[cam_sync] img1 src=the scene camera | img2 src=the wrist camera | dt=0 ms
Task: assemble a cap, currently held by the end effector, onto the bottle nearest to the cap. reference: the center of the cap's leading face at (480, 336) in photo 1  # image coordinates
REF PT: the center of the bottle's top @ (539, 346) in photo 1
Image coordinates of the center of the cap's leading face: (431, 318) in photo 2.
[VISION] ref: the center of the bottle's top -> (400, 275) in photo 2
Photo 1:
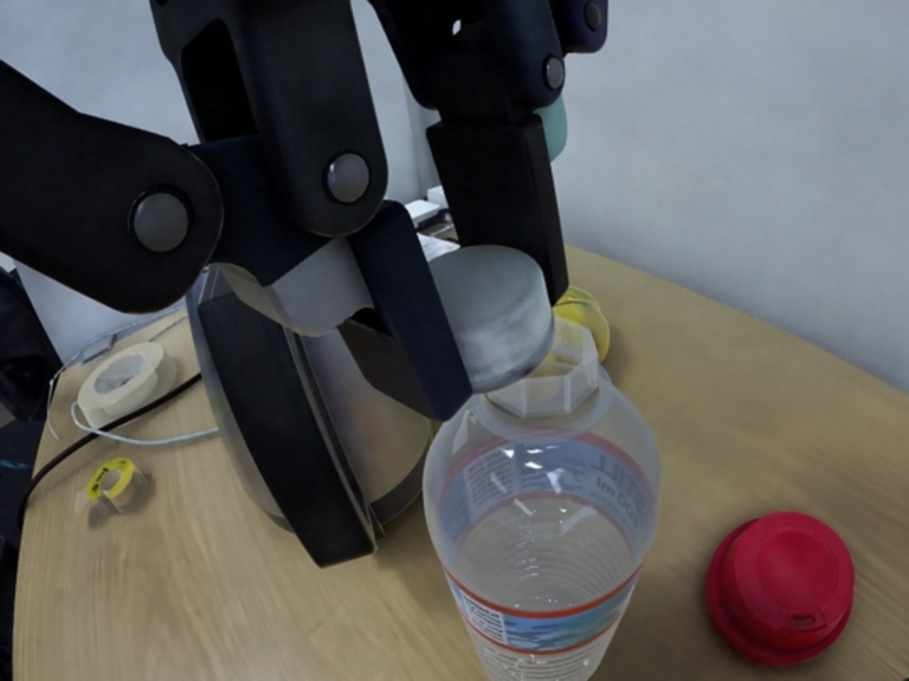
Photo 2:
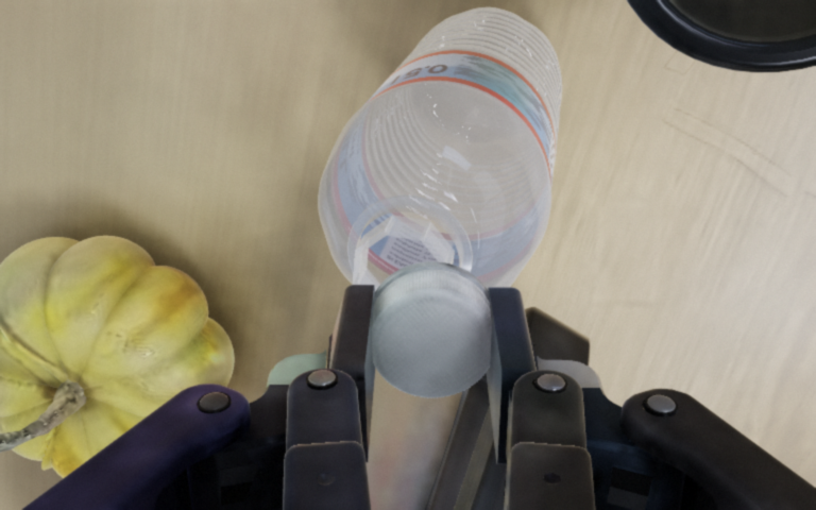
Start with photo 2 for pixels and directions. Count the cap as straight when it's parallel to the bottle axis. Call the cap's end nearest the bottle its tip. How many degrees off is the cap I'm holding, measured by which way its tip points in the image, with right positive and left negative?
-10°
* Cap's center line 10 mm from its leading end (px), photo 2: (432, 341)
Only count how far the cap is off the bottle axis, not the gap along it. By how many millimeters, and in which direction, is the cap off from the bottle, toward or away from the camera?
5 mm away from the camera
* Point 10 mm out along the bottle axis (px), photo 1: (536, 302)
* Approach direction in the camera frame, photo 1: [0.15, 0.82, 0.56]
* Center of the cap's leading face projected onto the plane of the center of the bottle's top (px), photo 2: (434, 309)
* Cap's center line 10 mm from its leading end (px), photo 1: (467, 296)
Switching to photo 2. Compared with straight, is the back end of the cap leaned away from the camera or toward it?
Toward the camera
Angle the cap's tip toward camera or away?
toward
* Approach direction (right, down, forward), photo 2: [0.19, -0.42, 0.89]
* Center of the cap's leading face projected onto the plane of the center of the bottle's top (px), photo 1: (482, 355)
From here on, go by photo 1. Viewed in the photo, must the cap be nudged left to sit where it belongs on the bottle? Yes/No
No
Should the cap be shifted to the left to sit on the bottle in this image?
No
